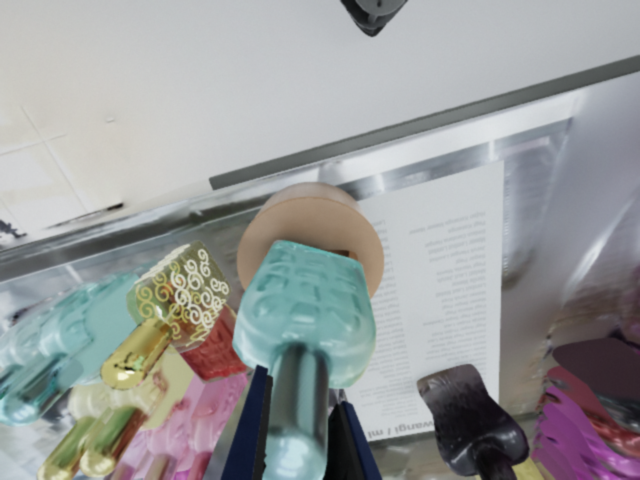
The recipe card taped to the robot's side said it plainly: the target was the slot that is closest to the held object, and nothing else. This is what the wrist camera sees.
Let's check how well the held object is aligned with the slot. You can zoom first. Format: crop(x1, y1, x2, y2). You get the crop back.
crop(140, 150, 470, 480)
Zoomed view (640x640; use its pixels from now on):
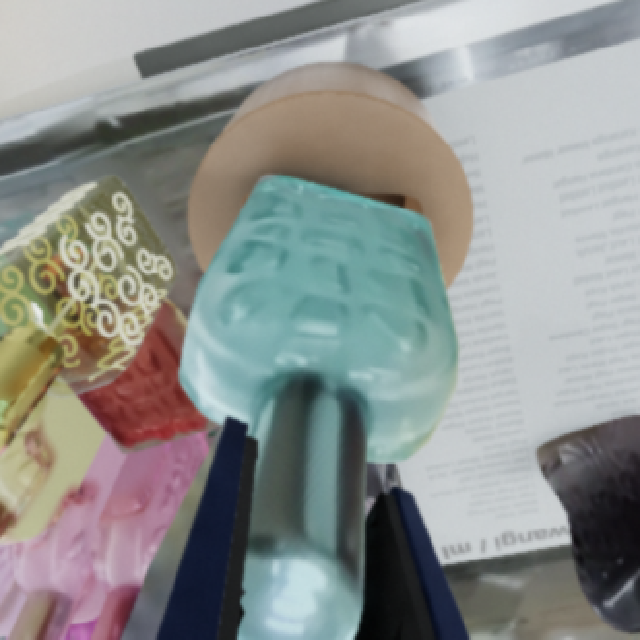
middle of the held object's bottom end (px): (338, 226)
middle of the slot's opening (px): (331, 231)
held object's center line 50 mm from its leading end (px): (324, 324)
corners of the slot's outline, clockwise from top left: (239, 189), (424, 194), (416, 270), (244, 266)
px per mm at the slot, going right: 2.8
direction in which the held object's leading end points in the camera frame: [0.05, -0.37, 0.93]
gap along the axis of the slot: 5.6 mm
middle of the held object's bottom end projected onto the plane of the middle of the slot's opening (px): (339, 218)

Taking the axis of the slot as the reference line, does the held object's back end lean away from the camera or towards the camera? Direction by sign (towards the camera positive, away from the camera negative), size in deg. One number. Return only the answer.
1

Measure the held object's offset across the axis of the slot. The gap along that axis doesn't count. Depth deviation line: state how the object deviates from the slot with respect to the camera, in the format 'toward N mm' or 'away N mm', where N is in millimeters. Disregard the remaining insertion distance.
toward 5.1 mm

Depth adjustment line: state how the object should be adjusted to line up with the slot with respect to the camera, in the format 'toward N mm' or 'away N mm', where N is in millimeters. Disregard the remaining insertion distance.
away 5.1 mm

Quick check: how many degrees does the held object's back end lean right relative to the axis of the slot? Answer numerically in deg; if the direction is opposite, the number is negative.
-4

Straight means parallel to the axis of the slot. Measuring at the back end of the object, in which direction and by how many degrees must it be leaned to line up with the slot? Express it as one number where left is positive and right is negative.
-4°

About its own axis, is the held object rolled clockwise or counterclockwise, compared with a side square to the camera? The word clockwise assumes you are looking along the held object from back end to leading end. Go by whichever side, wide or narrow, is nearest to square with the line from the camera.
clockwise

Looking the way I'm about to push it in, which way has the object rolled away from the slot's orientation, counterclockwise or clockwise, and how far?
Clockwise, 14°.

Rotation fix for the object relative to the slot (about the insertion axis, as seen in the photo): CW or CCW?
CCW
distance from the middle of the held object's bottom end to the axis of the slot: 5.7 mm
